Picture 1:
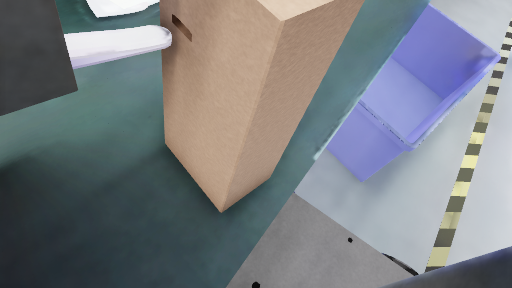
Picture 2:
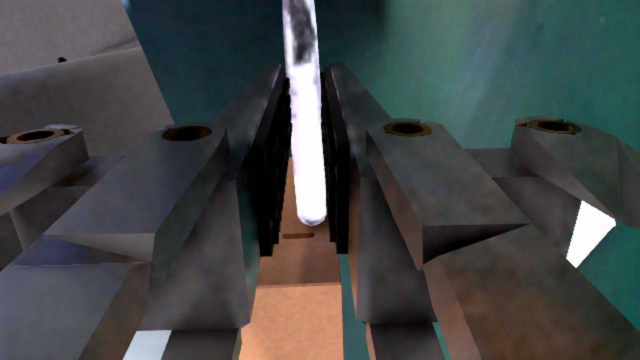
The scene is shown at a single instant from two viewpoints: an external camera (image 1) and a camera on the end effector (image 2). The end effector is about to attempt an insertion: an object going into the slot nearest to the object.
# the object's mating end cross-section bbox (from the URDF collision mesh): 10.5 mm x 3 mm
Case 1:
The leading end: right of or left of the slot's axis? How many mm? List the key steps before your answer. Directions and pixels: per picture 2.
Leading end at (312, 223), slot at (298, 235)
Gap along the axis ≈ 1.6 mm
Pushed straight in, it lands at (312, 227)
Its miss has a component of 15.0 px right
Scale that way ≈ 2.77 px/mm
Offset = 15.0 / 2.77 = 5.4 mm
=> right, 5.4 mm
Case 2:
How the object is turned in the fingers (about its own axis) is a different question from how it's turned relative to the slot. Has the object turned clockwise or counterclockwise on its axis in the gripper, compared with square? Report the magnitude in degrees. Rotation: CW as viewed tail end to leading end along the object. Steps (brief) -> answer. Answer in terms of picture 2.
Across its leading end, its midline runs from (302, 224) to (322, 222)
Square in the fingers, that would run from (302, 223) to (322, 222)
So it's rolled about 2° counterclockwise
=> counterclockwise, 2 degrees
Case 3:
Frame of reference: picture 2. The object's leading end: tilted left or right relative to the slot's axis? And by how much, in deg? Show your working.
Leading end at (312, 223)
50 mm back along its center line: (304, 94)
If it were straight, that would be at (304, 85)
The difference has a component of 1.6 px left
At about 3.19 px/mm, that's 1.6 / 3.19 = 0.5 mm
Its tail end leans asin(0.5 / 50) = 1° that way, so its leading end points right
=> right, 1 degree
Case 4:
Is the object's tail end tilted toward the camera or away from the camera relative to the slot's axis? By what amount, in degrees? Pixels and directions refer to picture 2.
toward, 11 degrees
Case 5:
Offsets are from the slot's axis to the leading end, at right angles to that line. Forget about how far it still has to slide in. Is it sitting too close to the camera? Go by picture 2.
No
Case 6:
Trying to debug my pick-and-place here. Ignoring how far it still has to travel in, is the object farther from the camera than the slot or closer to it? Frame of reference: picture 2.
Farther
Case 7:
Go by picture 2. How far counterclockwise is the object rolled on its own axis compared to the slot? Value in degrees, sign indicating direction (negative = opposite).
2
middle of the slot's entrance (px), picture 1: (181, 27)
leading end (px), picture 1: (168, 33)
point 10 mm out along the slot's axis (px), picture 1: (154, 36)
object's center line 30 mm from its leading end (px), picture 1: (80, 48)
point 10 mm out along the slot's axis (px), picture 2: (296, 210)
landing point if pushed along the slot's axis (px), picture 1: (172, 32)
